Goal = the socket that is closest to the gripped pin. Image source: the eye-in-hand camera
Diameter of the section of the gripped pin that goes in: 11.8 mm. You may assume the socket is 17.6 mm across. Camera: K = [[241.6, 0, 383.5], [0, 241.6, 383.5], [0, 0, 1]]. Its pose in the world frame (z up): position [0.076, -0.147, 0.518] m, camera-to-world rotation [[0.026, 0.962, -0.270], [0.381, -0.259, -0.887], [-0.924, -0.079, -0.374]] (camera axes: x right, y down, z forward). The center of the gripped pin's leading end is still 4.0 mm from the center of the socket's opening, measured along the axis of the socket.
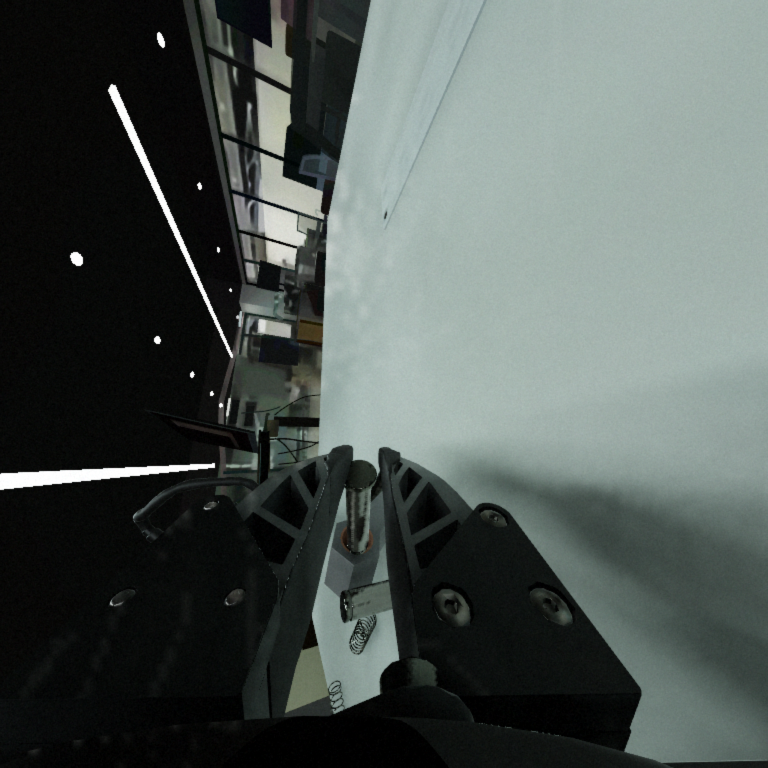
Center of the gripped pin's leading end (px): (357, 544)
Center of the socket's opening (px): (357, 537)
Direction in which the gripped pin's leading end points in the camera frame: [-0.06, 0.87, 0.49]
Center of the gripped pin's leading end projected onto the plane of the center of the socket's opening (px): (356, 549)
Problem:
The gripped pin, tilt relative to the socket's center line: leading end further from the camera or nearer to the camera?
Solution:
Further
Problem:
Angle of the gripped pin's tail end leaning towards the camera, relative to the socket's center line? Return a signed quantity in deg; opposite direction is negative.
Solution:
12
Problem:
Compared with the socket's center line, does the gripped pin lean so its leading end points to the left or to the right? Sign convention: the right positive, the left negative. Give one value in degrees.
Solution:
7
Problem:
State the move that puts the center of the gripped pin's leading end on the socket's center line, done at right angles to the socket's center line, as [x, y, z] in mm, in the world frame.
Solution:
[-3.9, -5.3, -1.8]
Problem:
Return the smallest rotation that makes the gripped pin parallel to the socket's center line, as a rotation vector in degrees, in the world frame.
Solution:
[-7, -9, 8]
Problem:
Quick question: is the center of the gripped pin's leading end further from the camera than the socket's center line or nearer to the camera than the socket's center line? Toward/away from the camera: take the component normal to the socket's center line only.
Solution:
Nearer
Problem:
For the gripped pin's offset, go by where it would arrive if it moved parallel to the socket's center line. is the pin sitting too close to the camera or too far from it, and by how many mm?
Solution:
too close to the camera, 7 mm
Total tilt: 14°
